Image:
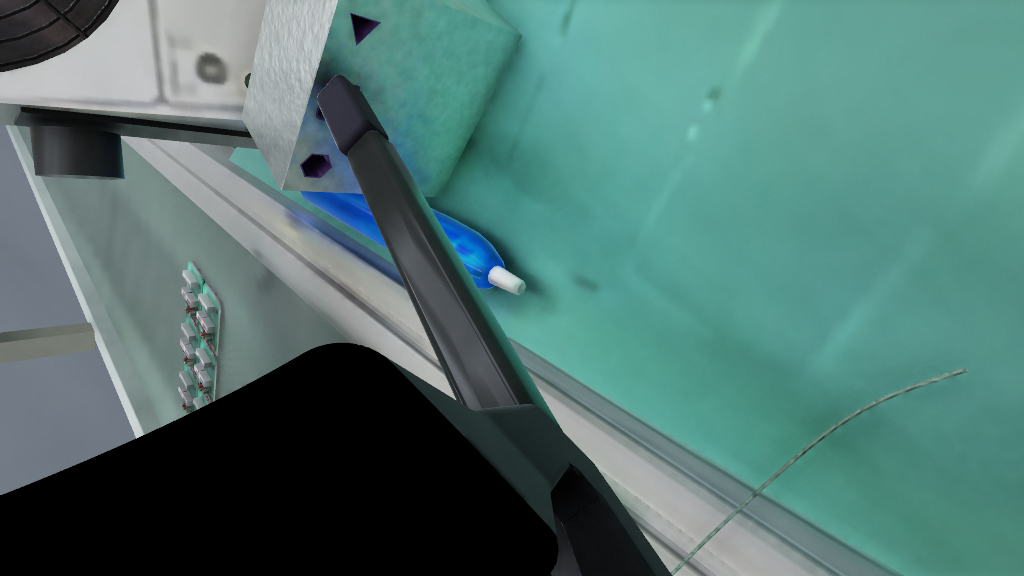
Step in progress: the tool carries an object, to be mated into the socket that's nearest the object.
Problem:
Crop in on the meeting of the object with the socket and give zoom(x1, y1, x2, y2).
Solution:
zoom(270, 0, 450, 180)
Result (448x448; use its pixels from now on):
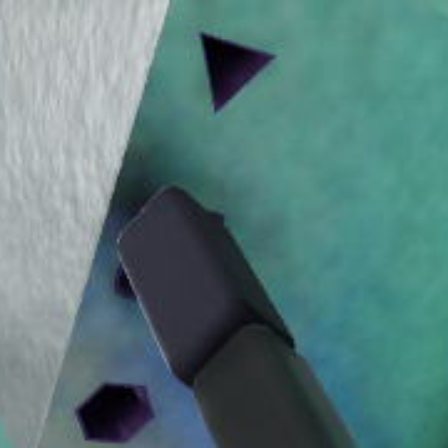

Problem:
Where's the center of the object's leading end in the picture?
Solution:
[167, 232]

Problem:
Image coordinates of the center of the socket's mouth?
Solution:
[167, 255]

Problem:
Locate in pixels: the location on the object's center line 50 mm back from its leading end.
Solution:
[263, 418]

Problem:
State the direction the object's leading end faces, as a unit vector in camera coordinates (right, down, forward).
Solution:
[-0.43, -0.65, 0.63]

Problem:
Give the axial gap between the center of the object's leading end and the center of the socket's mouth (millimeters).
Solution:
4 mm

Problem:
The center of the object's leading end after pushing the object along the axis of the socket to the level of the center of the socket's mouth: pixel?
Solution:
[157, 218]

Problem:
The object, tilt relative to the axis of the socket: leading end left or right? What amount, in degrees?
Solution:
right, 4°

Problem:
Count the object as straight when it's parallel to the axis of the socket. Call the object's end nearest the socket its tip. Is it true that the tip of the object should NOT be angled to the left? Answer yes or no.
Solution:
no

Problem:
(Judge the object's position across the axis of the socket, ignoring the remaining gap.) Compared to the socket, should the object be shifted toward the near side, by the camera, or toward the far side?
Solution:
Toward the far side, 6 mm.

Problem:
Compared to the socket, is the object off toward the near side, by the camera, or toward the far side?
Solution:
Toward the near side, 6 mm.

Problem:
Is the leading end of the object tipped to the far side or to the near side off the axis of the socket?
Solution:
far side

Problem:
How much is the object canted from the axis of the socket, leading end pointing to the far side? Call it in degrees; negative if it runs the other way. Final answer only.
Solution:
14

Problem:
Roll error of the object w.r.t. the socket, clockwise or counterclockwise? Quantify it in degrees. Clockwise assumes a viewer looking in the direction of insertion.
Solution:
clockwise, 25°

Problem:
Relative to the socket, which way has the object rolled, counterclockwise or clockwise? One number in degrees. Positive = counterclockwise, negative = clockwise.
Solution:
-25
